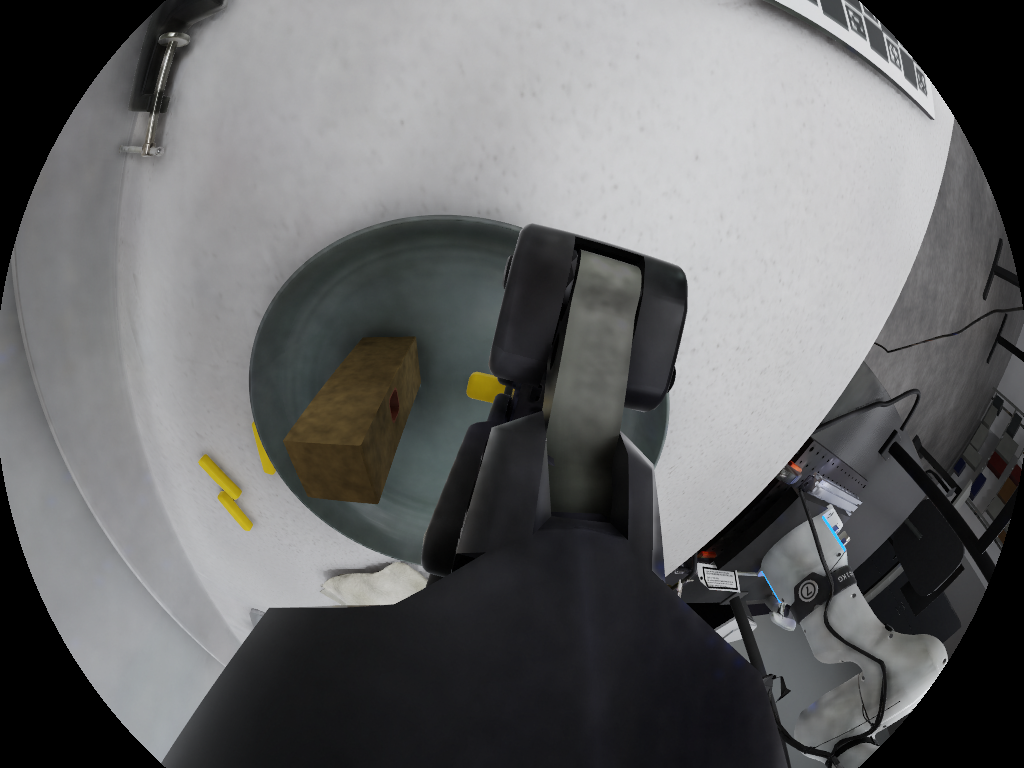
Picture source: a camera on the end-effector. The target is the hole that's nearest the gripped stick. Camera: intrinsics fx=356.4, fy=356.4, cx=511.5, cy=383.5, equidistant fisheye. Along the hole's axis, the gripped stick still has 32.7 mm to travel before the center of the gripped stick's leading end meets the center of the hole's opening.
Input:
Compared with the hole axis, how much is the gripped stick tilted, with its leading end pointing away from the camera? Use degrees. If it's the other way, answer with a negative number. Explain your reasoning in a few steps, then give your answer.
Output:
If it were straight, the gripped stick would be seen about 85° from end-on
It's seen about 85° from end-on
Its rear end leans 85 - 85 = 0°
Answer: 0

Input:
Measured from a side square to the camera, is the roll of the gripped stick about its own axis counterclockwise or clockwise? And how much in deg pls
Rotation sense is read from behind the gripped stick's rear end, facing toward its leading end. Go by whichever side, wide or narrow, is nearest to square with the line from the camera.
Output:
counterclockwise, 12°

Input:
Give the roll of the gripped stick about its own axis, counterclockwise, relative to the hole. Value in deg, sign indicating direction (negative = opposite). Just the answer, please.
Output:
-19

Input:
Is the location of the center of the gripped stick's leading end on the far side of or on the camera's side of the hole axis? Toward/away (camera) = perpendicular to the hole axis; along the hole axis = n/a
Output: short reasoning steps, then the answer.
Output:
Leading end at (468, 383), hole at (394, 405)
Gap along the axis ≈ 32.7 mm
Pushed straight in, it lands at (396, 383)
Its miss has a component of 2.1 px away from the camera
Scale that way ≈ 0.64 px/mm
Offset = 2.1 / 0.64 = 3.3 mm
Answer: far side

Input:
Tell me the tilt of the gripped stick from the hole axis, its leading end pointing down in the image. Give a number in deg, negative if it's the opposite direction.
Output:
-13

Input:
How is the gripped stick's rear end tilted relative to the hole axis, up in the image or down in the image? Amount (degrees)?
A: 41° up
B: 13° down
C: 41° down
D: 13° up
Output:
B
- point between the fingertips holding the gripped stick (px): (530, 397)
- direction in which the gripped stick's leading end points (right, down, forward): [-0.97, -0.22, -0.04]
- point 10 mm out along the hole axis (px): (416, 405)
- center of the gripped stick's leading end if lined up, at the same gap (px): (467, 405)
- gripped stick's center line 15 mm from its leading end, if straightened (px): (502, 383)
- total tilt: 13°
